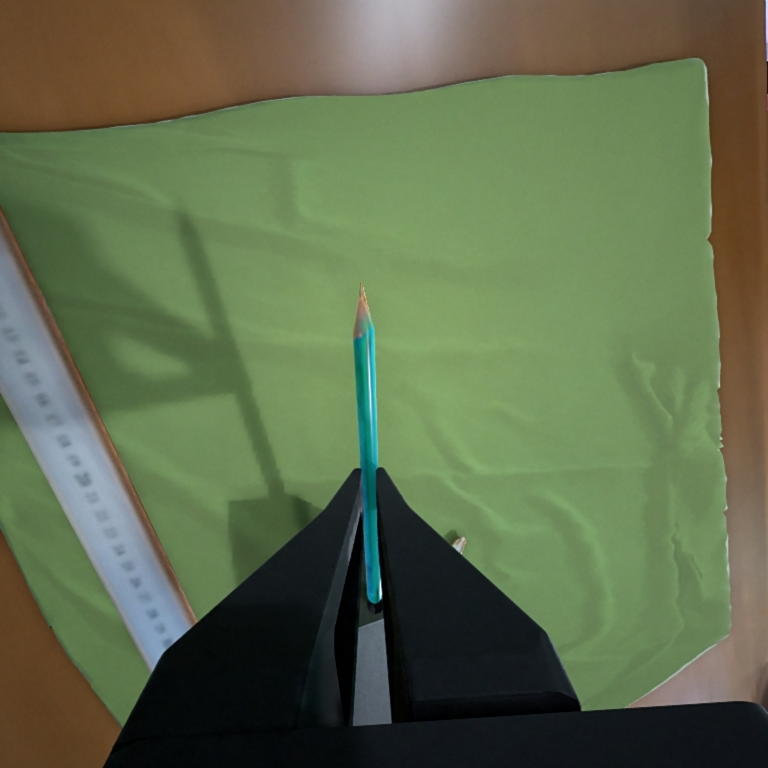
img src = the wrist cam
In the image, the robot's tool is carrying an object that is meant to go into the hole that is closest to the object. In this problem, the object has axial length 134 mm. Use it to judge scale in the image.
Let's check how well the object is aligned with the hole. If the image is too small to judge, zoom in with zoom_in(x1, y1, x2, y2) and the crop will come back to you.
zoom_in(300, 510, 430, 640)
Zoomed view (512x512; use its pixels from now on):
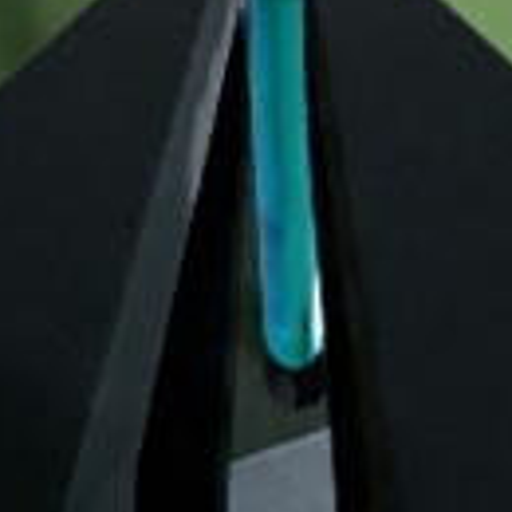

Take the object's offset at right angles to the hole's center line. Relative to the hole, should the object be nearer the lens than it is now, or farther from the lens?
Nearer

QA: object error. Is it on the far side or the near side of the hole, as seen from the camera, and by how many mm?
Far side, 2 mm

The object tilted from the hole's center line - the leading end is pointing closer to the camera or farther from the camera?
Farther

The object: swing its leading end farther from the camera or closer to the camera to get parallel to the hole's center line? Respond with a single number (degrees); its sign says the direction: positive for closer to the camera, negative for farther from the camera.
13

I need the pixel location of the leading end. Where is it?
(293, 338)

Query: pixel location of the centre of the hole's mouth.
(296, 374)

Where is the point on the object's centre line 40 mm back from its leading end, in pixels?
(282, 73)

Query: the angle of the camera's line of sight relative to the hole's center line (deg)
45 deg

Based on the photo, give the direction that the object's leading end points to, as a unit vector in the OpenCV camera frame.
[0.02, 0.93, 0.36]

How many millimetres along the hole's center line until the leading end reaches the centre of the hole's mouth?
3 mm

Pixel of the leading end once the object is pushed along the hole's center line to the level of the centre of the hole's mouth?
(294, 360)

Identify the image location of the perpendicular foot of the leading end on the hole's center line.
(295, 351)
